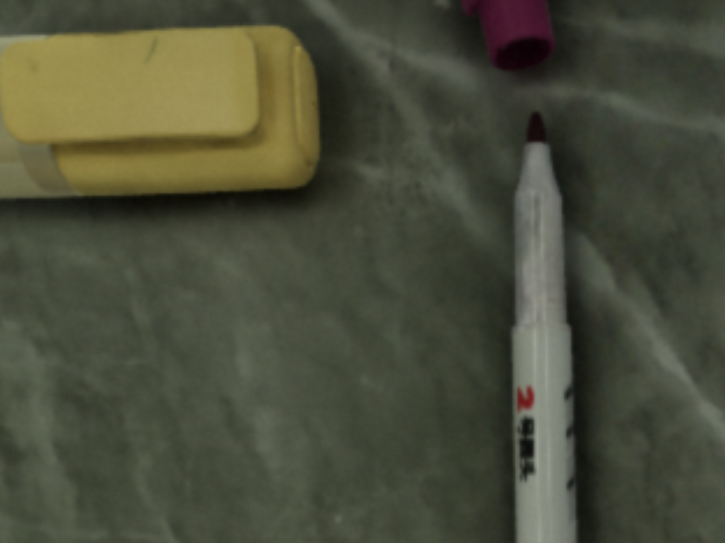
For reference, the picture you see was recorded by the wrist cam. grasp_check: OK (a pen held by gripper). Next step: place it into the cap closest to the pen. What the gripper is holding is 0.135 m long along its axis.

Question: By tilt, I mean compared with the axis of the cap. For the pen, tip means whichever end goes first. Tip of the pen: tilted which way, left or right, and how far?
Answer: 11° to the right

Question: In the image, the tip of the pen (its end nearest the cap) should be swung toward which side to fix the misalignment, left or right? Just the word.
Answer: left

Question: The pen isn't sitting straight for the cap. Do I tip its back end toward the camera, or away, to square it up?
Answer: Away

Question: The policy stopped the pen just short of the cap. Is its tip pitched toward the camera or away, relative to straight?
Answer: Its tip is pitched away from the camera.

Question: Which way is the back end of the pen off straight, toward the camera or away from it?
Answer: Toward the camera, by 3°.

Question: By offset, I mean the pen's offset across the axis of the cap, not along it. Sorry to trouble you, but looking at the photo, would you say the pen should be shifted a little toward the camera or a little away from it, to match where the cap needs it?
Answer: toward

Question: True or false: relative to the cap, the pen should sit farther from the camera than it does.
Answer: False
